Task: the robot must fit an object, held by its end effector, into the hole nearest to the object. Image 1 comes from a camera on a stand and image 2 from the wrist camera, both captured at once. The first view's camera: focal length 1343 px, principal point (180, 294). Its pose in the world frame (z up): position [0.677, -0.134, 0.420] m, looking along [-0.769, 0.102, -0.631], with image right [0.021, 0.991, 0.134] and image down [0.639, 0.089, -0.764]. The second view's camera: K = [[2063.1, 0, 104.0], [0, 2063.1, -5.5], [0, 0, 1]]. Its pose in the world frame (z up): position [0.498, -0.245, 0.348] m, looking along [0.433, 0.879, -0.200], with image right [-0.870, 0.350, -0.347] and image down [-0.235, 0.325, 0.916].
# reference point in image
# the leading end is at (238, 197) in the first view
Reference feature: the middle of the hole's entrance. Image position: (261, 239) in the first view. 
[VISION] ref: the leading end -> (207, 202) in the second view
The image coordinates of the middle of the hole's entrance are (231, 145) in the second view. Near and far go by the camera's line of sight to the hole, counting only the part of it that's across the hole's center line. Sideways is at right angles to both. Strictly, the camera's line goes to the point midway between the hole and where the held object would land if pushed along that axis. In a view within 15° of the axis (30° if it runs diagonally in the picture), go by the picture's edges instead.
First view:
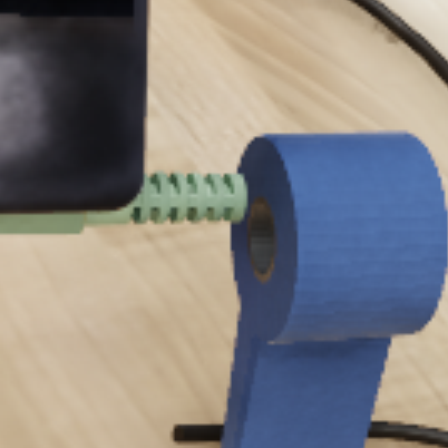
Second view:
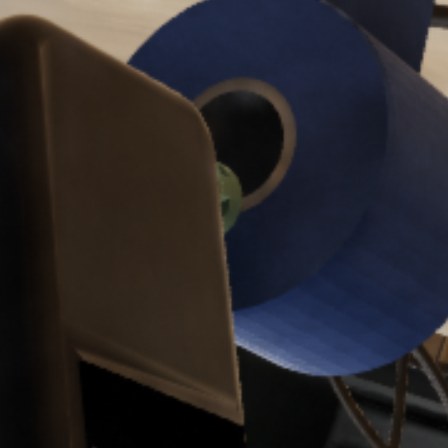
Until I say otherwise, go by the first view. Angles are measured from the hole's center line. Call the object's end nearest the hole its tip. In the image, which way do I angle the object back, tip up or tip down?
Tip up
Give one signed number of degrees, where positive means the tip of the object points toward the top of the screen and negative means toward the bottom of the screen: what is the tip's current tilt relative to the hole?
-2
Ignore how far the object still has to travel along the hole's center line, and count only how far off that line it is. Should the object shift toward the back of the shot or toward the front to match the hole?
Toward the back
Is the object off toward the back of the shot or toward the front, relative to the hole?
Toward the front
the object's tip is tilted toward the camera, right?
no
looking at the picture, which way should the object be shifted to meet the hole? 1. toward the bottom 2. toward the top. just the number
1
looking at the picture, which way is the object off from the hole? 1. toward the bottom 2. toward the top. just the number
2
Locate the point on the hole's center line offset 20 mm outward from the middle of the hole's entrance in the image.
(96, 246)
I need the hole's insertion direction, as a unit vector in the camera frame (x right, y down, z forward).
[0.96, -0.05, 0.26]
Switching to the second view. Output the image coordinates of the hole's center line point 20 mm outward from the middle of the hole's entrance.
(80, 48)
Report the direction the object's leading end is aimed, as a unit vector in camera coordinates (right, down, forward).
[0.55, 0.33, 0.77]
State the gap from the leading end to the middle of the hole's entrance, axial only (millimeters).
3.2 mm
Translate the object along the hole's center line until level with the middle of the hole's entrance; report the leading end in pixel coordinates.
(229, 215)
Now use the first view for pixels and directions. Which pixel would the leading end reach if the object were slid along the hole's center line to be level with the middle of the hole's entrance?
(264, 196)
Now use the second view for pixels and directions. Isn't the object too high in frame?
No
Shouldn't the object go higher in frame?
Yes
